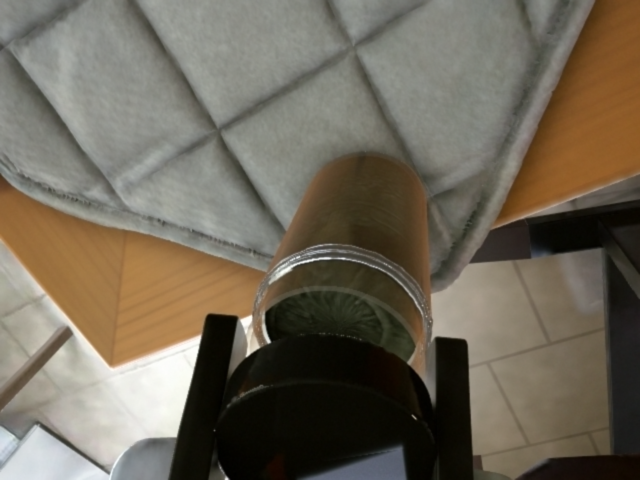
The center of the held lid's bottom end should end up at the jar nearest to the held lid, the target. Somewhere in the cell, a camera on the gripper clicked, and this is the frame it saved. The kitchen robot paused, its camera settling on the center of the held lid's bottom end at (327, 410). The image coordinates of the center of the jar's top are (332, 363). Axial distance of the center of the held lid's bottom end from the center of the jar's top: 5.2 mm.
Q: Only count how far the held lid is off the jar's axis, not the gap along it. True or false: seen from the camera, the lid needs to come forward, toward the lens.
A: True
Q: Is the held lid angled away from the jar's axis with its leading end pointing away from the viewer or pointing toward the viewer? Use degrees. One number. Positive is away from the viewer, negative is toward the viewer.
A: -3
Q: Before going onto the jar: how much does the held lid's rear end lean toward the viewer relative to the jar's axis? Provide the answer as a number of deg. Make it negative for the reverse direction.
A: -3
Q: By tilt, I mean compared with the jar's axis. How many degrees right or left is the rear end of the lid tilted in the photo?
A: 5° right.
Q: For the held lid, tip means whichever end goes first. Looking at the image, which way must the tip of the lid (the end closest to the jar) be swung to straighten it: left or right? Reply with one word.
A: right
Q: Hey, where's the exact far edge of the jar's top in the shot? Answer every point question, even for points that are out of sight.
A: (319, 426)
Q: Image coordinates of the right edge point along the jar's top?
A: (423, 383)
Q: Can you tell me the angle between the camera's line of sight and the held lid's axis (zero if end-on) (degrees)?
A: 50°
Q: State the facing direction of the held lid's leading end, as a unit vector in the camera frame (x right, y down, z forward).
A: [0.08, -0.52, 0.85]
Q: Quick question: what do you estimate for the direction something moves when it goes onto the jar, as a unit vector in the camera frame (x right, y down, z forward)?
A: [0.16, -0.45, 0.88]
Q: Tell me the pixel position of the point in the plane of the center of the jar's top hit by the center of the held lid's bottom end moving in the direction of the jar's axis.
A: (330, 393)
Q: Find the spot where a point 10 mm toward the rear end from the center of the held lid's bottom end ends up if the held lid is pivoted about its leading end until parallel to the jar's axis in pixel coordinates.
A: (320, 447)
